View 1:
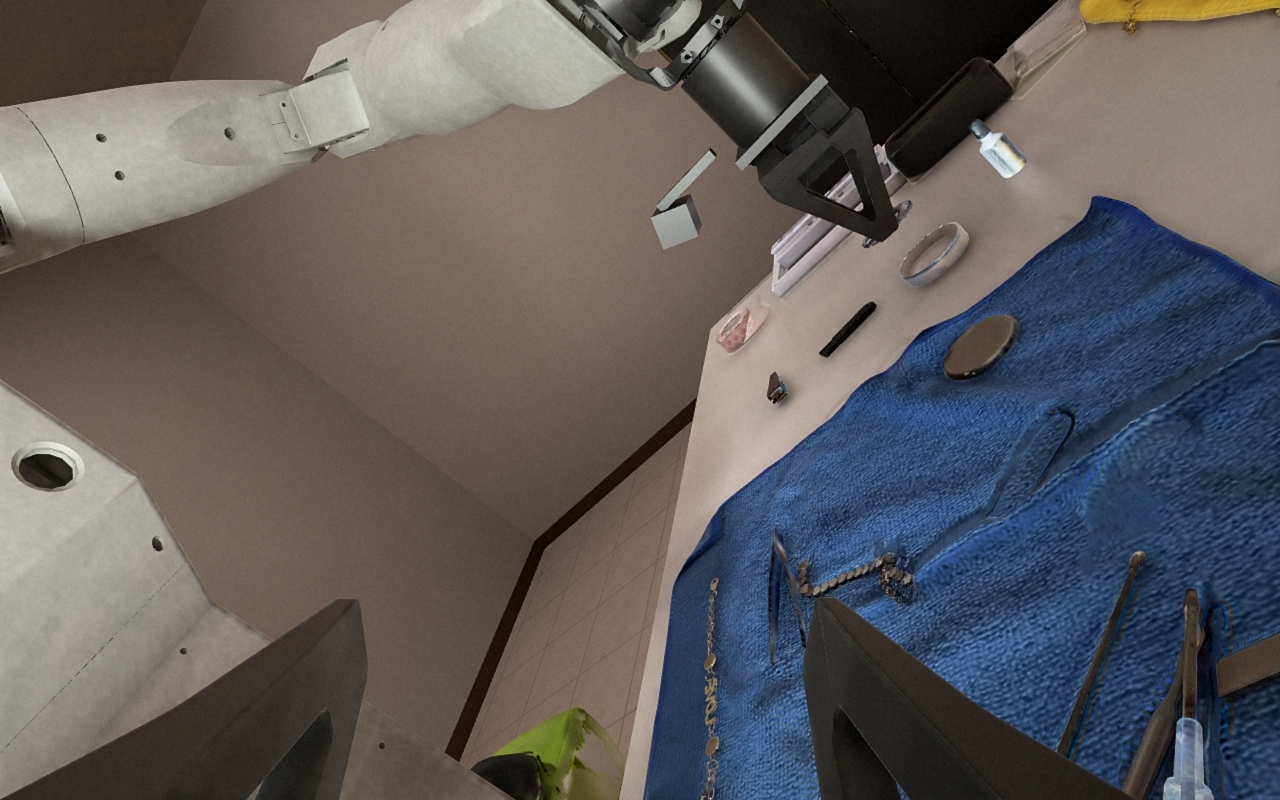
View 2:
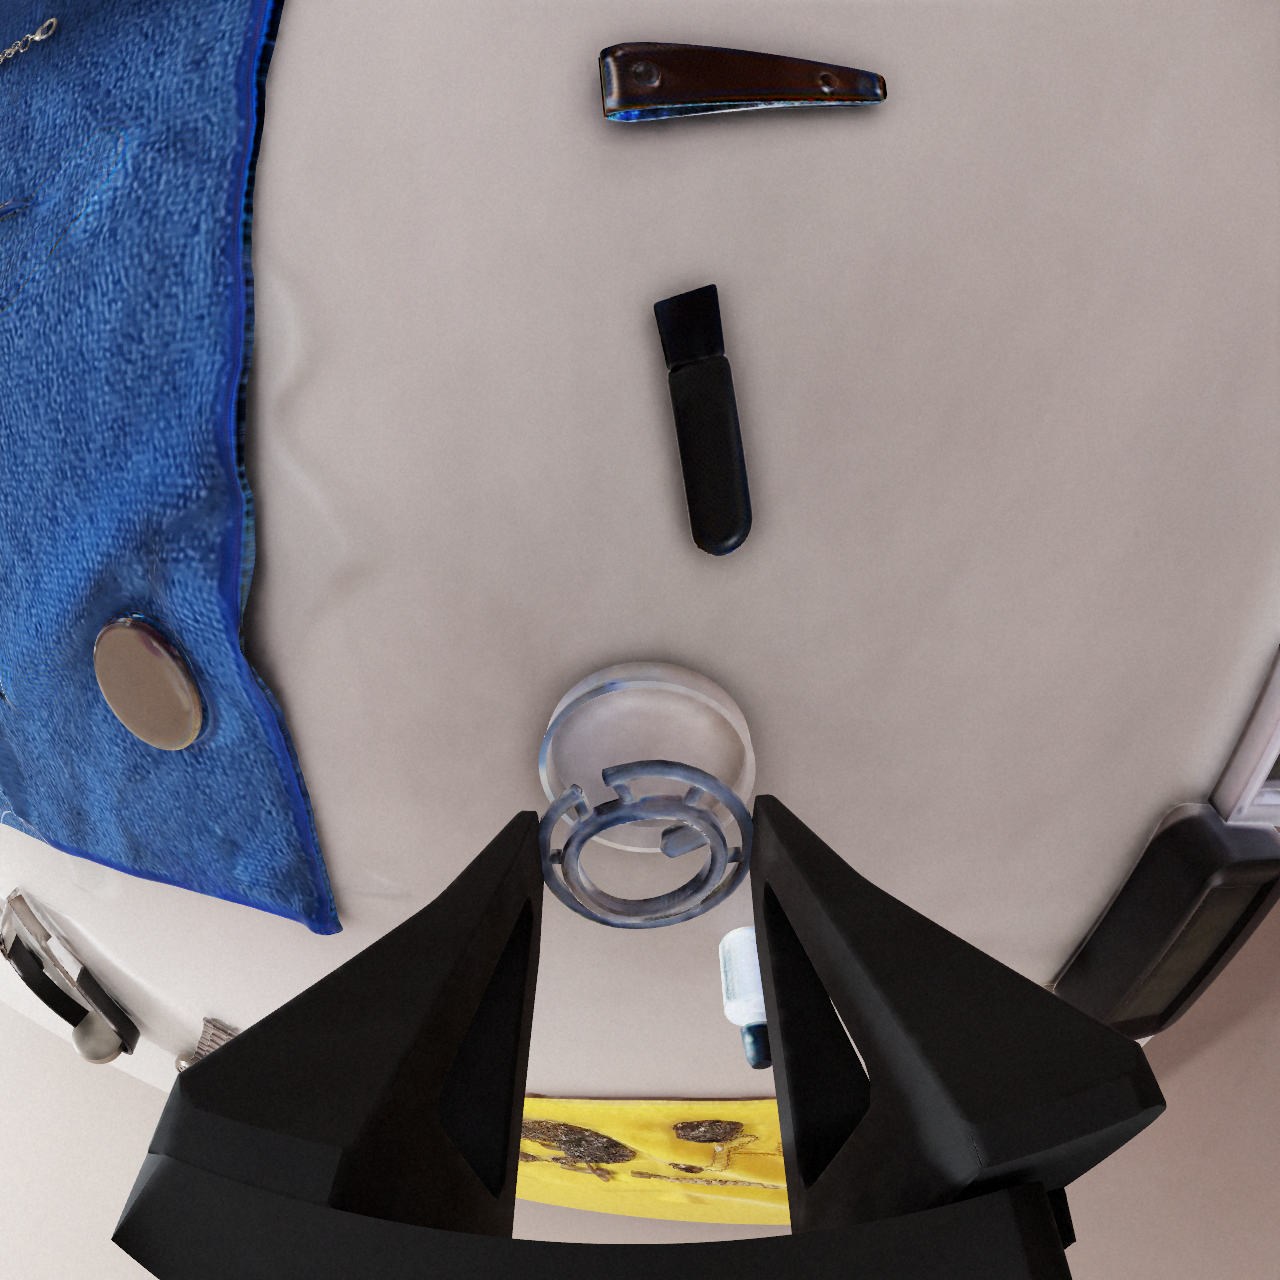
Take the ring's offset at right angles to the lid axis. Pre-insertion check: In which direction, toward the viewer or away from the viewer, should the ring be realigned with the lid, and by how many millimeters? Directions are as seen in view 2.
Away from the viewer, 6.9 mm
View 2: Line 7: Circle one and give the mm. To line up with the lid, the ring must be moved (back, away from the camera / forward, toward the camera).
Back, away from the camera, 6.9 mm
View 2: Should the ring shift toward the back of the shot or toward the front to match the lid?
Toward the back
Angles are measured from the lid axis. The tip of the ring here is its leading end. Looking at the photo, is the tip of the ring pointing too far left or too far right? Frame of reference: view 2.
It's pointing too far left.
